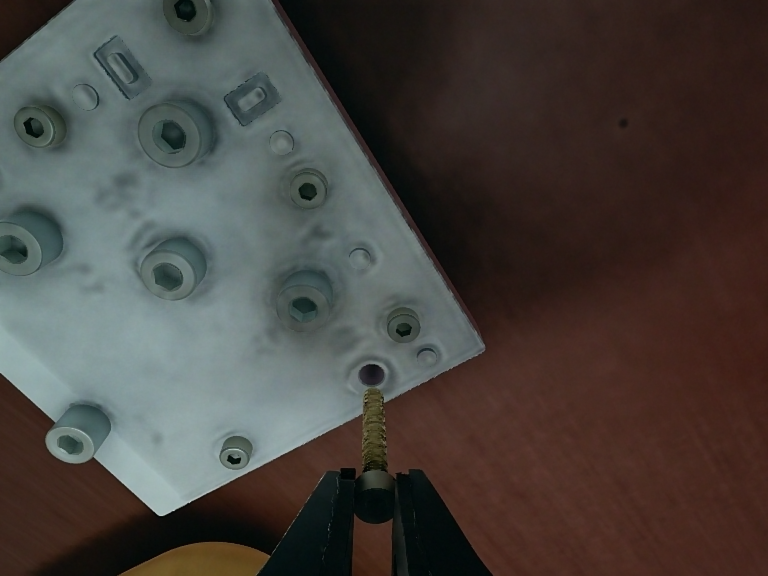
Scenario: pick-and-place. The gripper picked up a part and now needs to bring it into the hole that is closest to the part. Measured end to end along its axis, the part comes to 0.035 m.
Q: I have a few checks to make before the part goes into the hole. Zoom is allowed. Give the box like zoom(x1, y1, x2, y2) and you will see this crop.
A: zoom(270, 290, 480, 500)
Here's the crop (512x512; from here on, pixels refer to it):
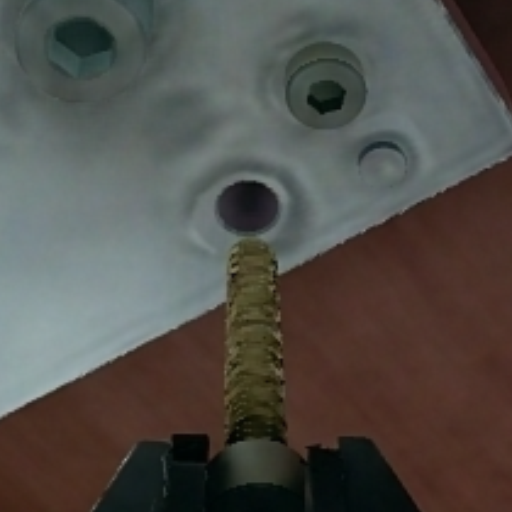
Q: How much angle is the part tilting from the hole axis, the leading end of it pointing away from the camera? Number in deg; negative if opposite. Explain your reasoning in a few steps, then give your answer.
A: Leading end at (252, 253)
30 mm back along its center line: (257, 480)
If it were straight, that would be at (249, 494)
The difference has a component of 13.4 px nearer to the camera
At about 9.97 px/mm, that's 13.4 / 9.97 = 1.3 mm
Its tail end leans asin(1.3 / 30) = 2° that way, so its leading end points further from the camera
=> +2
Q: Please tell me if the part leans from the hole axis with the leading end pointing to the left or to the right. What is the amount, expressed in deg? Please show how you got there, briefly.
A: Leading end at (252, 253)
30 mm back along its center line: (257, 480)
If it were straight, that would be at (249, 494)
The difference has a component of 7.6 px to the right
At about 13.35 px/mm, that's 7.6 / 13.35 = 0.6 mm
Its tail end leans asin(0.6 / 30) = 1° that way, so its leading end points to the left
=> 1° left
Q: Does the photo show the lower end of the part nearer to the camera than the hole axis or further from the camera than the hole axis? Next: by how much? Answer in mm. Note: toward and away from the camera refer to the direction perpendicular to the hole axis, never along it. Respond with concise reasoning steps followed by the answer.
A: Leading end at (252, 253), hole at (247, 208)
Gap along the axis ≈ 12.3 mm
Pushed straight in, it lands at (252, 183)
Its miss has a component of 25.6 px nearer to the camera
Scale that way ≈ 7.93 px/mm
Offset = 25.6 / 7.93 = 3.2 mm
=> 3.2 mm nearer
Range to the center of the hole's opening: 13.6 cm
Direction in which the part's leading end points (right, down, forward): [-0.03, -0.38, 0.93]
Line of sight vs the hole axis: 34°
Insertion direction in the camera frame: [-0.01, -0.42, 0.91]
